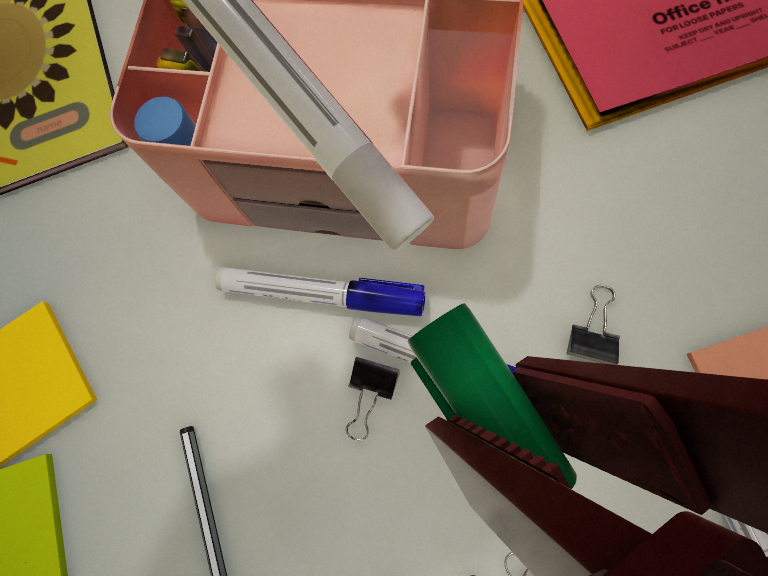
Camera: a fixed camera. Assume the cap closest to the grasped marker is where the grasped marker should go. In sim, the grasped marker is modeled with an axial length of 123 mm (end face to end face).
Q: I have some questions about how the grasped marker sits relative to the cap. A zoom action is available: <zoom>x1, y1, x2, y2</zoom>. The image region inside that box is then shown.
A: <zoom>250, 70, 600, 420</zoom>
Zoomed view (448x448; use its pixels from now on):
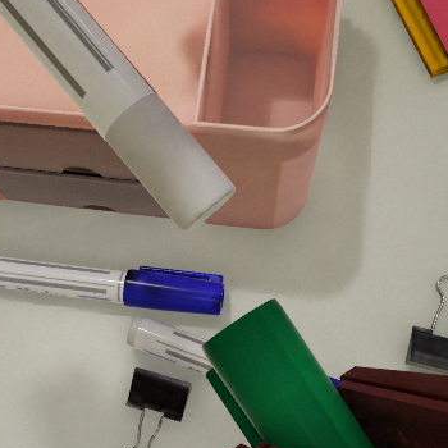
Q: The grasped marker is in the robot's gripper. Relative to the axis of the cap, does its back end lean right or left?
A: Left
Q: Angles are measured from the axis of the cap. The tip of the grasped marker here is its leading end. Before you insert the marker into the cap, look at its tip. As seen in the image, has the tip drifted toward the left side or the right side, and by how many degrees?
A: The right side, 6 degrees
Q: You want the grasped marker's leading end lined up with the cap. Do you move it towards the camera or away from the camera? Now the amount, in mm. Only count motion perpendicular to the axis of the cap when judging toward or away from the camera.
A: Can't tell exactly from this view: somewhere between 13.0 mm towards and 1.0 mm towards. I'd look again from closer, or from another side.
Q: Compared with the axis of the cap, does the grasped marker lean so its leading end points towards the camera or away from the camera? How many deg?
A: 8° away
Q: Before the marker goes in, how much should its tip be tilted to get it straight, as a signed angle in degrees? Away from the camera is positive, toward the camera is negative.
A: -8°
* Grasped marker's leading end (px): (210, 211)
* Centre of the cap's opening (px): (238, 323)
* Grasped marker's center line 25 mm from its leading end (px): (128, 113)
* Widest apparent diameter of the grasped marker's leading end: 70 px
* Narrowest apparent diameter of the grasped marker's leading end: 6 px
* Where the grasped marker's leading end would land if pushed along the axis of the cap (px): (273, 303)
